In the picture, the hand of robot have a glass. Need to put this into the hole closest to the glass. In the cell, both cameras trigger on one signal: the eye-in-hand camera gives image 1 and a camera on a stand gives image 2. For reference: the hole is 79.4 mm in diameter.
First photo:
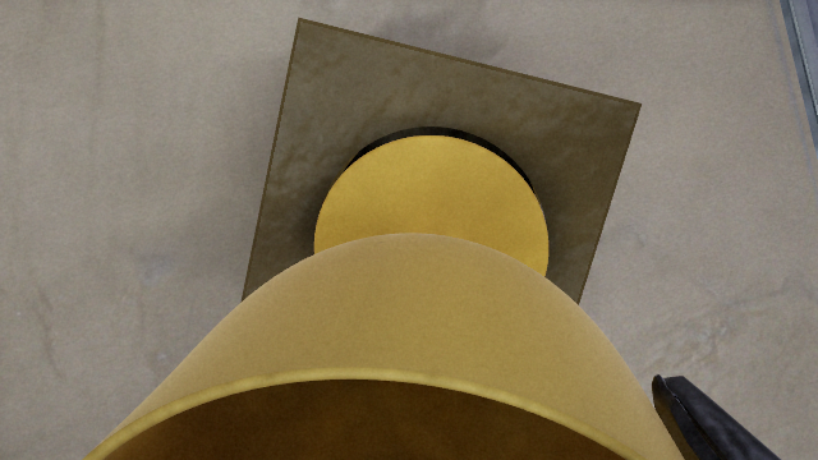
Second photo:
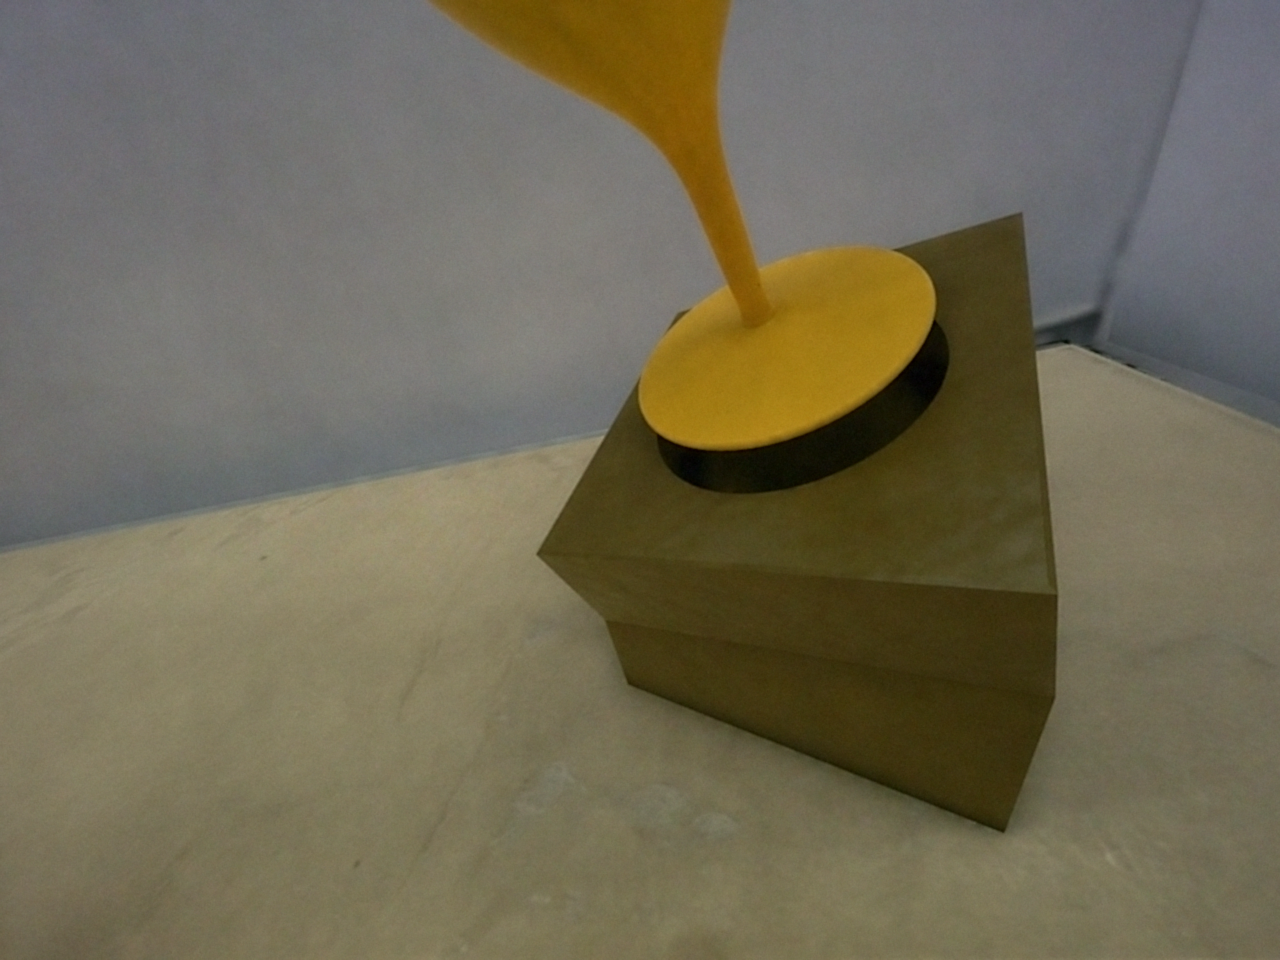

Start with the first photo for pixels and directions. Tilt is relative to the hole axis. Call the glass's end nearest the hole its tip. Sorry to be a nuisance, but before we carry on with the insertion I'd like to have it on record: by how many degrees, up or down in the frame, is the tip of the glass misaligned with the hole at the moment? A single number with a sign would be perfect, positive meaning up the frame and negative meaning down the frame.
+3°
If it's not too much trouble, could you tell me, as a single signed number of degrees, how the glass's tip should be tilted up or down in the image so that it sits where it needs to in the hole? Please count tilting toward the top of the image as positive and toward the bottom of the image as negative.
-3°
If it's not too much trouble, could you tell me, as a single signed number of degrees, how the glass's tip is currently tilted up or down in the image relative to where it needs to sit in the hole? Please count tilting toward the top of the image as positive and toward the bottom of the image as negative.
+3°
